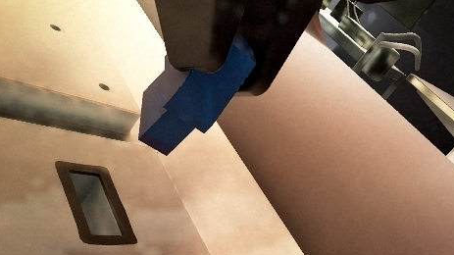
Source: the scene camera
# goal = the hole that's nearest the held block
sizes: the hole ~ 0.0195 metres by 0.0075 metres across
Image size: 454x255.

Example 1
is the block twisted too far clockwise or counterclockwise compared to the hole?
clockwise
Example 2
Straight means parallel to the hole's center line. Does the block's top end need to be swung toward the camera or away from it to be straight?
The top end needs to be swung away from the camera.
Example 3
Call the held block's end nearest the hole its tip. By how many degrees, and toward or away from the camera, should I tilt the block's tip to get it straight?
2 degrees, toward the camera.
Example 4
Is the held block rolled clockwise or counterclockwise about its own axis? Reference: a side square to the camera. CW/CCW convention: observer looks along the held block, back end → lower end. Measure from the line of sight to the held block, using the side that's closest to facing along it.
Counterclockwise
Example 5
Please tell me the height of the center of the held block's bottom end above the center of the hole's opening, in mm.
21.7 mm
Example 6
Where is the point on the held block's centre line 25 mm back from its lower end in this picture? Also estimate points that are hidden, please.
[234, 41]
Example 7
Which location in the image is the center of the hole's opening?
[96, 201]
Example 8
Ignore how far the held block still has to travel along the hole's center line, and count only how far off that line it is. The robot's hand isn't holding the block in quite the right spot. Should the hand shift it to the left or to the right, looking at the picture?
It should shift it to the left.
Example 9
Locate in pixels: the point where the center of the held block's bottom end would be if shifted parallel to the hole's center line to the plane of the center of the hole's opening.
[105, 194]
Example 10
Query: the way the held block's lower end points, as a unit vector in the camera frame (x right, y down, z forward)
[-0.73, 0.63, 0.26]
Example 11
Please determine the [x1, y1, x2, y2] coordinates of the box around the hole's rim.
[67, 169, 125, 235]
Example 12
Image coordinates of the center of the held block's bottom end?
[154, 122]
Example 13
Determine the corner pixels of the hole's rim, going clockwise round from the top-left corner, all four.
[67, 169], [100, 173], [125, 235], [91, 235]
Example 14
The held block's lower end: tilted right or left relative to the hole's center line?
Left
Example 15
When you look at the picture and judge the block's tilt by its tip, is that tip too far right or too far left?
The tip is too far left.
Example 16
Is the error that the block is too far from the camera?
Yes
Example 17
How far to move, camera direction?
3.8 mm toward the camera.
